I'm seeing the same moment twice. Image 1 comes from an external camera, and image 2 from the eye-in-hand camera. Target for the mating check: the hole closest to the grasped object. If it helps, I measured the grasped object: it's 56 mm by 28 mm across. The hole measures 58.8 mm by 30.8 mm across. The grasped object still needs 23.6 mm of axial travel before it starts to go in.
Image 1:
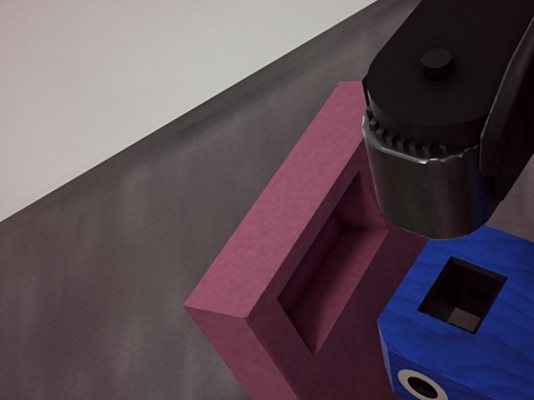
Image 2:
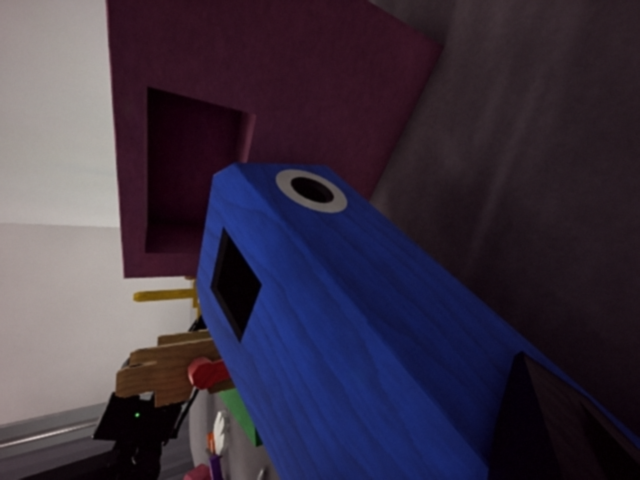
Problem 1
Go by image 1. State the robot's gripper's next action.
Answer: Tilt the grasped object's back end 13° up in the image and 11° closer to the camera, pivoting on its leading end. Shift the grasped object 7.8 mm up in the image and 10.8 mm closer to the camera. Then guide it straight in.
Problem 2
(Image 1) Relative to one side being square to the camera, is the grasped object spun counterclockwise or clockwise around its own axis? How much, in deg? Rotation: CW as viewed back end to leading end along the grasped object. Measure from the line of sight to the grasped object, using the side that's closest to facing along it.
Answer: 30° clockwise
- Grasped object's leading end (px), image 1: [410, 296]
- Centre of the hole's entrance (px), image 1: [337, 262]
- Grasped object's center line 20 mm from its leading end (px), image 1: [466, 320]
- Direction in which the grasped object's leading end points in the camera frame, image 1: [-0.82, -0.32, 0.48]
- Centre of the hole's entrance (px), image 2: [196, 189]
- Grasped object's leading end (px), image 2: [247, 230]
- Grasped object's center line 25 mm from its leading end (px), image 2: [289, 288]
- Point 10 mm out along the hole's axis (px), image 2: [198, 204]
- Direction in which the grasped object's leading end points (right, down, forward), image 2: [-0.59, -0.65, 0.48]
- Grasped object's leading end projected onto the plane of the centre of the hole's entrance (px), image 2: [234, 193]
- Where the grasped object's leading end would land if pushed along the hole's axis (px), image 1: [351, 287]
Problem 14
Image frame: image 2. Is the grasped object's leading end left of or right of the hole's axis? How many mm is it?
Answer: 12.7 mm right
